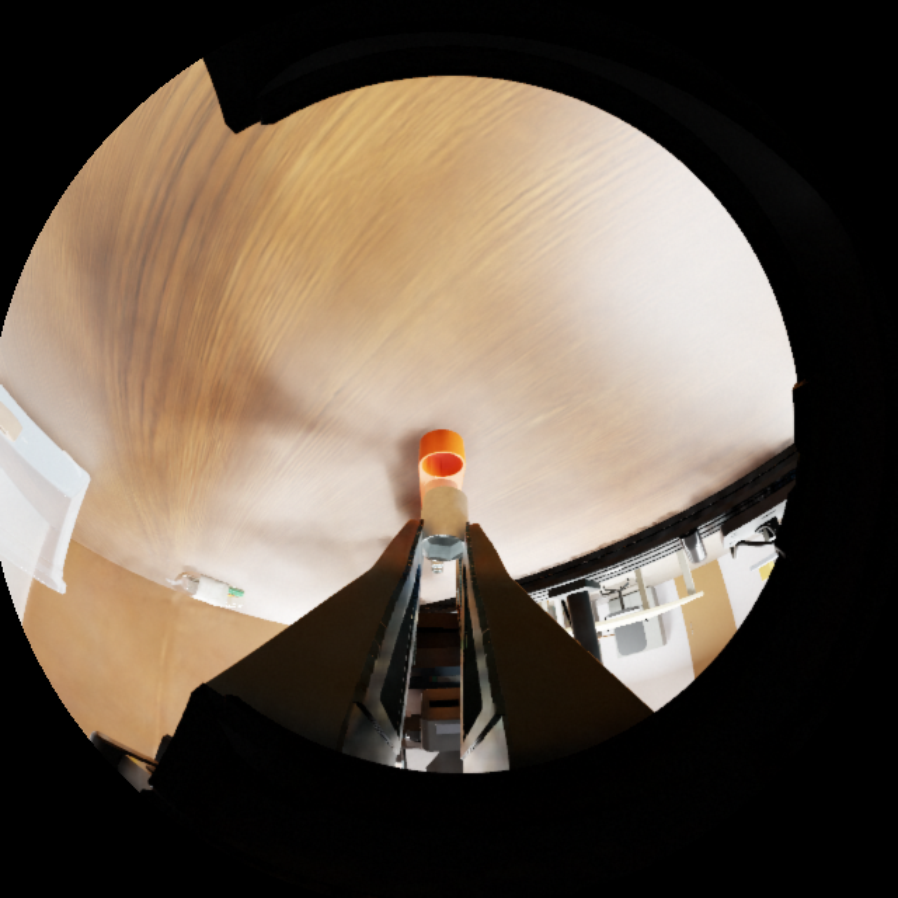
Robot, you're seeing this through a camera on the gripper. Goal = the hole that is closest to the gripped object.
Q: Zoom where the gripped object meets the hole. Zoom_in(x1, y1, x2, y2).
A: zoom_in(360, 430, 540, 610)
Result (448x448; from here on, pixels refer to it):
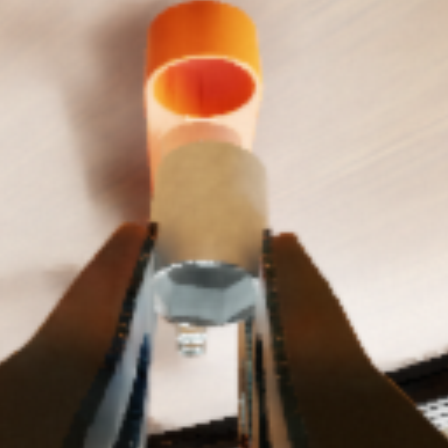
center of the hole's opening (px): (203, 89)
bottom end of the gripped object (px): (211, 177)
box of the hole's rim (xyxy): [153, 59, 254, 117]
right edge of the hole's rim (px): (255, 87)
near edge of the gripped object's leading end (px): (211, 137)
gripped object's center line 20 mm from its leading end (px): (206, 293)
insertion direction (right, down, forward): [-0.04, -0.78, 0.63]
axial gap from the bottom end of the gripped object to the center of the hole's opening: 17.9 mm
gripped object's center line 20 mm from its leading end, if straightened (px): (217, 309)
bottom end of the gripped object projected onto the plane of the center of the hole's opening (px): (207, 76)
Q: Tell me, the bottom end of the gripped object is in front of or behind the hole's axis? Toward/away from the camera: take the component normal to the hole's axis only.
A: in front
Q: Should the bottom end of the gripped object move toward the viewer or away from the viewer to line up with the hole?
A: away
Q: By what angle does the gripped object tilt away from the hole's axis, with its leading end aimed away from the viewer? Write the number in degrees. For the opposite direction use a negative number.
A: 14
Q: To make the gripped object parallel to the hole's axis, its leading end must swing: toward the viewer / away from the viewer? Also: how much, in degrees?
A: toward, 14 degrees
